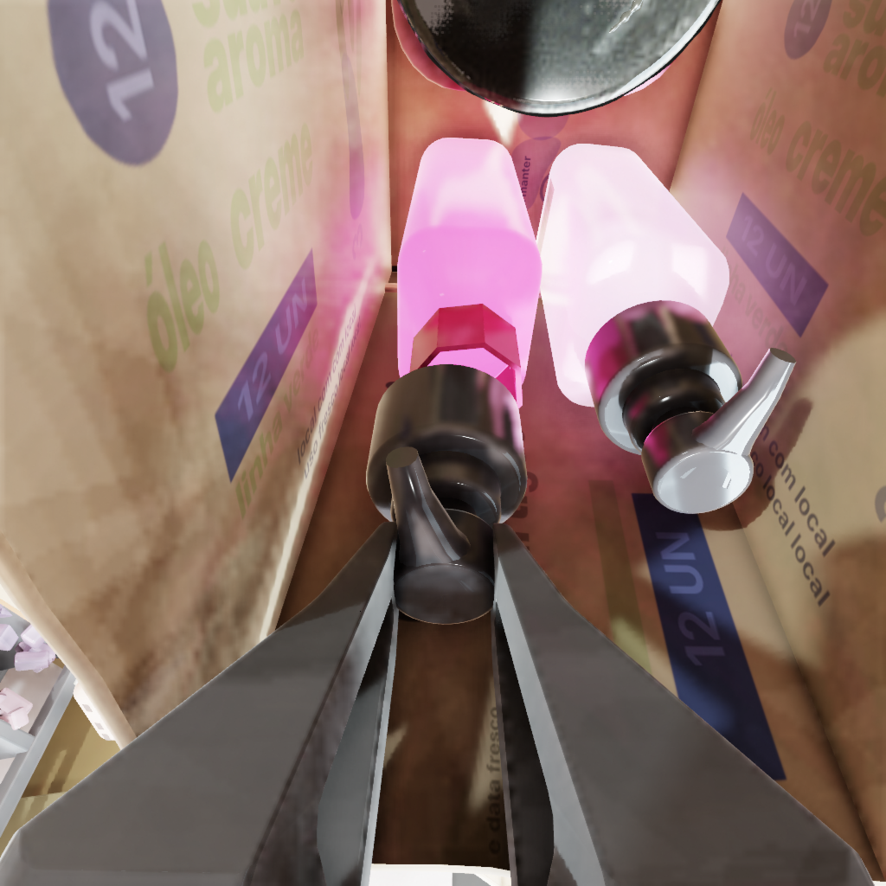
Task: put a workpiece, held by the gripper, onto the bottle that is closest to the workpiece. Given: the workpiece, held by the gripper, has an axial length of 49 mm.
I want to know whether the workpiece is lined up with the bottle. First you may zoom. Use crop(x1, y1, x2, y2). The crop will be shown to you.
crop(240, 280, 590, 630)
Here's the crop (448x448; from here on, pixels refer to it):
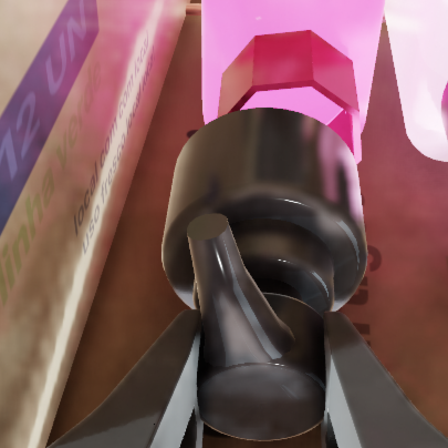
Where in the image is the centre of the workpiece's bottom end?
(266, 184)
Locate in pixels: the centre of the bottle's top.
(290, 143)
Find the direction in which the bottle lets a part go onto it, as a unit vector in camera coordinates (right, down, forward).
[0.02, -0.66, 0.75]
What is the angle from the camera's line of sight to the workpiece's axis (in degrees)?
40°
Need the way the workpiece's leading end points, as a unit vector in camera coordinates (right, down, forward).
[0.02, -0.66, 0.75]
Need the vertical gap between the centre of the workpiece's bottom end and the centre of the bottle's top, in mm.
9 mm
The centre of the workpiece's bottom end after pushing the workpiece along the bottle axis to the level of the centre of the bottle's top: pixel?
(266, 157)
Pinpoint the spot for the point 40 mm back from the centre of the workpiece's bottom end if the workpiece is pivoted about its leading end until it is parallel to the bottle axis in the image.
(261, 352)
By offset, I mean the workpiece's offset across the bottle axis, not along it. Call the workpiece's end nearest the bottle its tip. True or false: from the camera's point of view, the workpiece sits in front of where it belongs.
False
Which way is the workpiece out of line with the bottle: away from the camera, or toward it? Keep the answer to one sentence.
It is out of line away from the camera.
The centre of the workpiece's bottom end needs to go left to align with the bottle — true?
no
